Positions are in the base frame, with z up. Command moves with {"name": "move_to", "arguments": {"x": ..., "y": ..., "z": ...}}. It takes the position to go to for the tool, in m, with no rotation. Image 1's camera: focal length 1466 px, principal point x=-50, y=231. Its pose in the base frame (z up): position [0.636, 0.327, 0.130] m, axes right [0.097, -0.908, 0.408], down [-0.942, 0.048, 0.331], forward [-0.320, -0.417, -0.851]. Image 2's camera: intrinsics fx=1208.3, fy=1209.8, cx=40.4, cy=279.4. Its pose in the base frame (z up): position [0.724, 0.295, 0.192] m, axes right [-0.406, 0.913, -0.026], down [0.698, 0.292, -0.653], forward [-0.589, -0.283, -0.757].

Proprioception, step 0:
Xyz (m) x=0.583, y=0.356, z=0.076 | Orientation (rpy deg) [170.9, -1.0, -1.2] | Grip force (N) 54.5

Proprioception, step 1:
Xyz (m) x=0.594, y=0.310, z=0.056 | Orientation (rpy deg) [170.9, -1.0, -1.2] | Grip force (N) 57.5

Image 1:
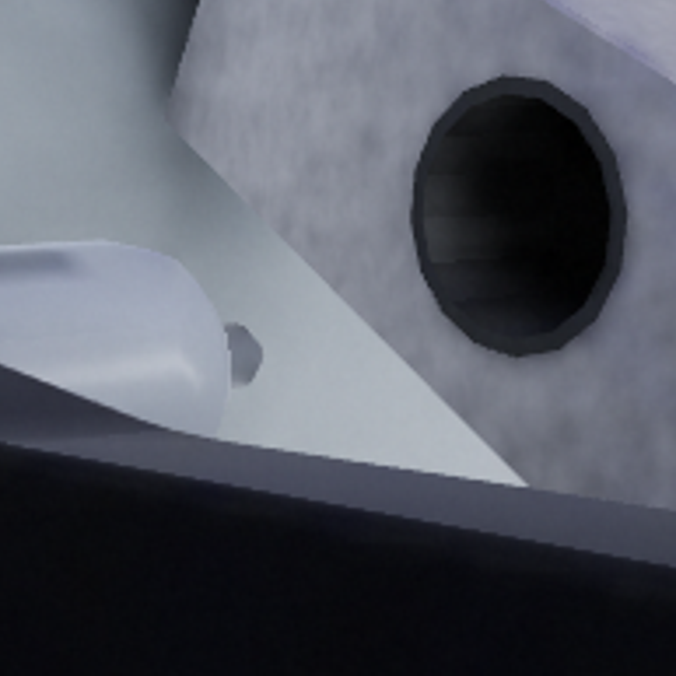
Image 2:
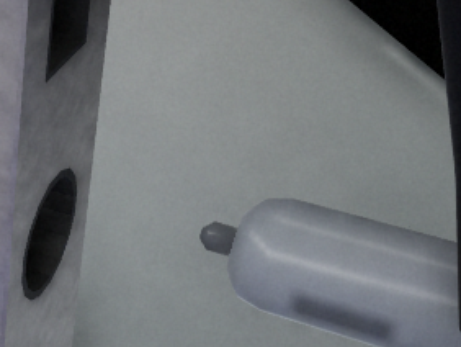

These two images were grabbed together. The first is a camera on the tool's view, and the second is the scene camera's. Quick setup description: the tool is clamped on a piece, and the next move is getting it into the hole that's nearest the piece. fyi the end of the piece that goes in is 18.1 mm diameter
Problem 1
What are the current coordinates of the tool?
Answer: x=0.594, y=0.310, z=0.056
